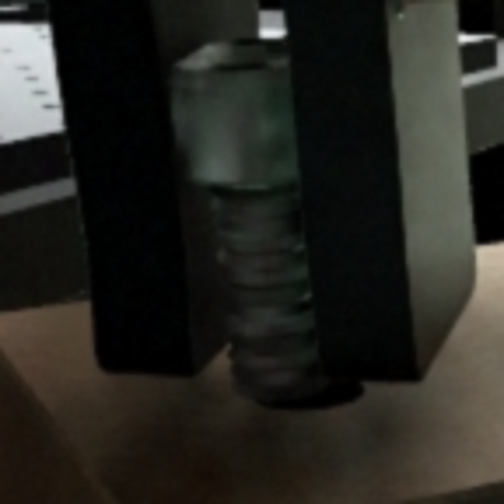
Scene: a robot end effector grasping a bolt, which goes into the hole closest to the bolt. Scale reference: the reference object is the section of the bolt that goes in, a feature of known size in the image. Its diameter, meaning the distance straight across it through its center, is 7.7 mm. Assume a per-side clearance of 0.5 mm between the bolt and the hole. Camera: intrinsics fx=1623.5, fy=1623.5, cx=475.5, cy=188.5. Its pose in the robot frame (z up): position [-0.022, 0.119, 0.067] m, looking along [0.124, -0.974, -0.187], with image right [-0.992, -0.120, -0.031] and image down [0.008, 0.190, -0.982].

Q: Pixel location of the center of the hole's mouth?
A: (309, 392)
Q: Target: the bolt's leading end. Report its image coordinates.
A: (283, 379)
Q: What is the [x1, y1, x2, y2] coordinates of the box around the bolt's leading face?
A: [230, 358, 335, 401]
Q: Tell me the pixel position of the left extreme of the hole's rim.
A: (252, 396)
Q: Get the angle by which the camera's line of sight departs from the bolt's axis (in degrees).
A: 67
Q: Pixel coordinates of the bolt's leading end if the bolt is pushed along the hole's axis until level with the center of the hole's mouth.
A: (284, 412)
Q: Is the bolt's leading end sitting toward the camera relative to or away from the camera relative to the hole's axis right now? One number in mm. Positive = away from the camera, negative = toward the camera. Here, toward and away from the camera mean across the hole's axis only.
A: -4.5
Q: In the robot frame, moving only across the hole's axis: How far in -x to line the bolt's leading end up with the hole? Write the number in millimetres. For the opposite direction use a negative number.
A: 0.8
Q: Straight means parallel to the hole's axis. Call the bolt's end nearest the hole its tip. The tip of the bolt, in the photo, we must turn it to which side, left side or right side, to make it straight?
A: left
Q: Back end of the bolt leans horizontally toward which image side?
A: Left
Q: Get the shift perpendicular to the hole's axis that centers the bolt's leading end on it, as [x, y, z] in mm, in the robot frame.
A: [-0.8, -4.9, 0.0]
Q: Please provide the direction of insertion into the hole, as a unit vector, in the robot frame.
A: [0.00, 0.00, -1.00]
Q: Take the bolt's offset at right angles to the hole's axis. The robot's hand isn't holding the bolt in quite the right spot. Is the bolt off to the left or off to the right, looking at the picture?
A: It's off to the left.
